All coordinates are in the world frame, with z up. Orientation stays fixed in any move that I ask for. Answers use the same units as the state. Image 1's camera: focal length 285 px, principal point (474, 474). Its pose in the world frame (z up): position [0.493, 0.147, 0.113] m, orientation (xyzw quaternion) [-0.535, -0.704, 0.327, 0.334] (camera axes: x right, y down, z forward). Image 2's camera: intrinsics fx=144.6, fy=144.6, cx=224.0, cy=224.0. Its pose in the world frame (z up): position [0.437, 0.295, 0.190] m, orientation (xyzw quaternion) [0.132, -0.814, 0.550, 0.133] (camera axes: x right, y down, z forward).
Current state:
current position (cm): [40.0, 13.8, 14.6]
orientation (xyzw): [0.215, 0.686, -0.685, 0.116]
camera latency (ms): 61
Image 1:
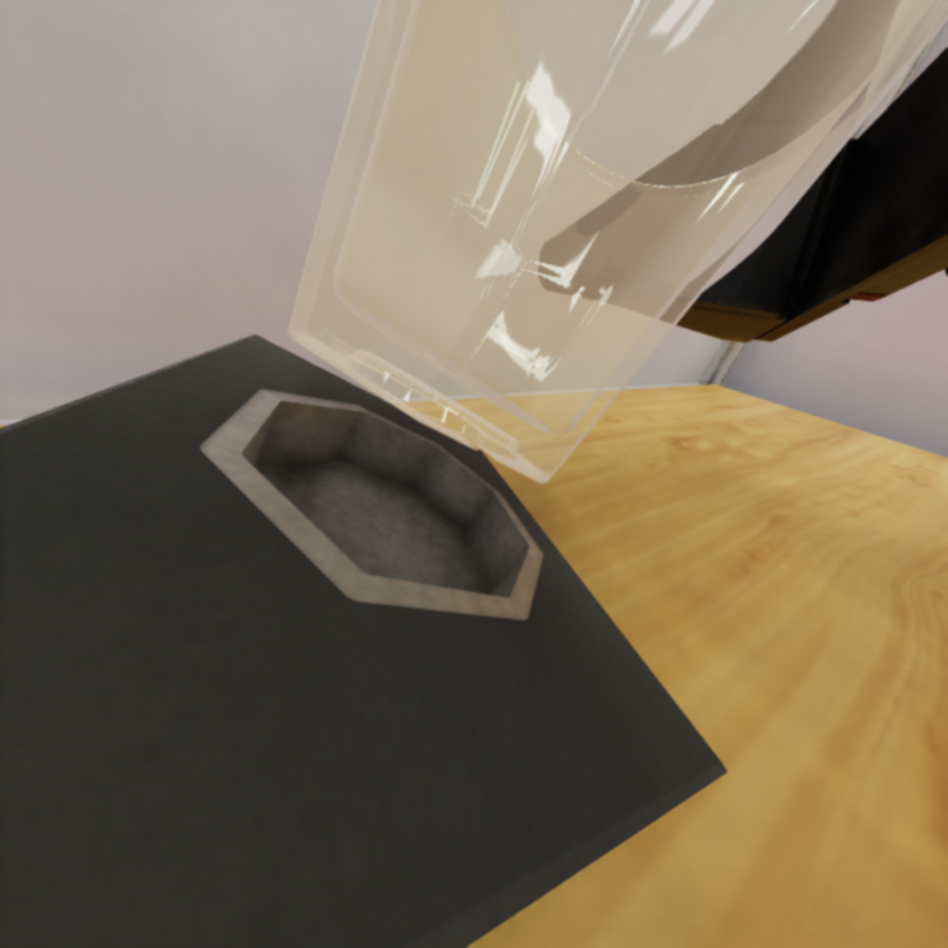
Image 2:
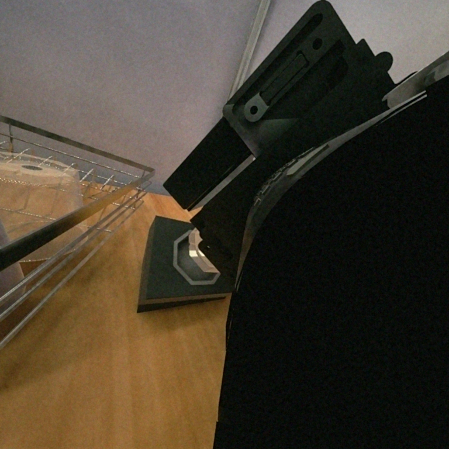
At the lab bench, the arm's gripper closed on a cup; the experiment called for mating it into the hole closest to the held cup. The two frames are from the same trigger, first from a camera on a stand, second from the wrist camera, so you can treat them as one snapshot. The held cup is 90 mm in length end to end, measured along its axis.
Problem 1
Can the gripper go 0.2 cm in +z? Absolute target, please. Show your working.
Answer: Now at [40.0, 13.8, 14.6]
Move by [0.0, 0.0, 0.2]
x: 40.0 + 0.0 = 40.0
y: 13.8 + 0.0 = 13.8
z: 14.6 + 0.2 = 14.8
So: [40.0, 13.8, 14.8]
